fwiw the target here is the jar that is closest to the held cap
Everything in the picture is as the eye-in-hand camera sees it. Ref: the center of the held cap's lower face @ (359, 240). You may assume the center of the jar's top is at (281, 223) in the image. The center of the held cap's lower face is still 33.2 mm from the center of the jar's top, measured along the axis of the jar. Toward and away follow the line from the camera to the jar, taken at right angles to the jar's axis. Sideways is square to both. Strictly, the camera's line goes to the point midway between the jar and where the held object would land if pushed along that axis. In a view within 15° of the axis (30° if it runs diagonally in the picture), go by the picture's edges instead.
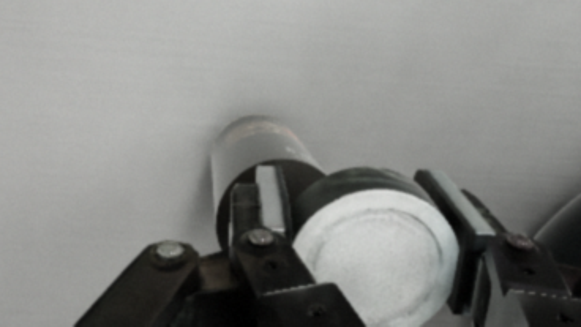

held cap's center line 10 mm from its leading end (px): (370, 263)
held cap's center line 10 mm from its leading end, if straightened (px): (371, 256)

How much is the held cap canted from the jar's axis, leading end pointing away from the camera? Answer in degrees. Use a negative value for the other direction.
-9

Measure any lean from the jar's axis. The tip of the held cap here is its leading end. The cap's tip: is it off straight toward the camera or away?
Toward, by 9°.
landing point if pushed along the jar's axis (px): (331, 200)
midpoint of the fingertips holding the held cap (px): (342, 196)
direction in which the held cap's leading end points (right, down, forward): [-0.04, -0.32, 0.95]

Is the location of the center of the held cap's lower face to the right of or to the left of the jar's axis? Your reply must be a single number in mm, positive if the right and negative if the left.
17

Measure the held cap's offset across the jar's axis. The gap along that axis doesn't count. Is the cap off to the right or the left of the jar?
It's off to the right.

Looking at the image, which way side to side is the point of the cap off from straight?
Right
